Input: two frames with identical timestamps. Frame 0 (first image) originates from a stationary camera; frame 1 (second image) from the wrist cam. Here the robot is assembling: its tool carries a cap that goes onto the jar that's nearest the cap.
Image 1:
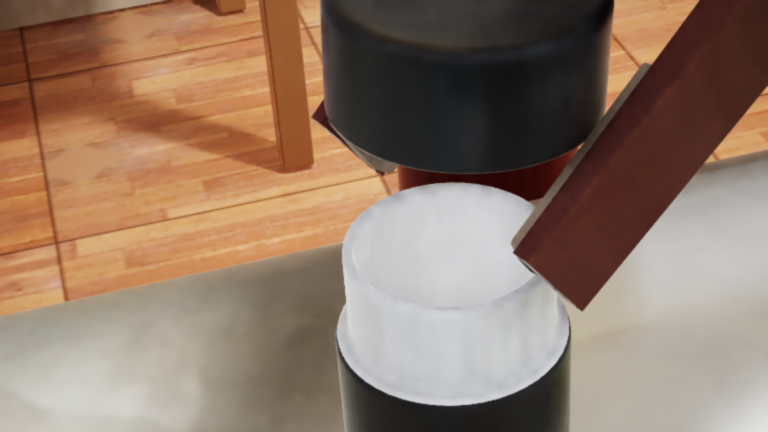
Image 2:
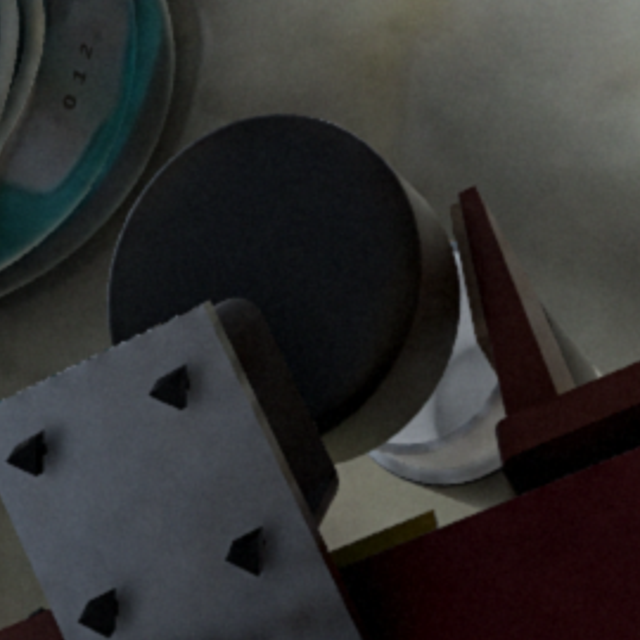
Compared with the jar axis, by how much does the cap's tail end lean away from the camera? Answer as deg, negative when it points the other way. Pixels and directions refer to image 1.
2
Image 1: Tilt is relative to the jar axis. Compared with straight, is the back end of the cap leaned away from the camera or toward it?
Away from the camera
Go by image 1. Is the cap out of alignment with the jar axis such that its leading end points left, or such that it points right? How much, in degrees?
left, 3°
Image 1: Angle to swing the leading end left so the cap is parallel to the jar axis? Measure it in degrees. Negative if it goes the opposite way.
-3
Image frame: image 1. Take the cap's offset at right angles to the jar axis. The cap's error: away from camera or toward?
Toward the camera.
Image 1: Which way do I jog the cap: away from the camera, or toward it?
away
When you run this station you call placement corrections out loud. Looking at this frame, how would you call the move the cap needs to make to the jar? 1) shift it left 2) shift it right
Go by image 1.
1
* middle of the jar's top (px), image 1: (449, 242)
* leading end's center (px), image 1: (464, 99)
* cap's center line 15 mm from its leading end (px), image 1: (465, 24)
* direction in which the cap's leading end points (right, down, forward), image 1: [0.01, 0.83, 0.56]
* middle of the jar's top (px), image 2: (406, 338)
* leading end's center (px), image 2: (311, 304)
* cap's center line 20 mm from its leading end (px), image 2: (258, 275)
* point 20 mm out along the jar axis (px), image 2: (368, 310)
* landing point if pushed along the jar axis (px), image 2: (385, 353)
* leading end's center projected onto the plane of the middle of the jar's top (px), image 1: (469, 251)
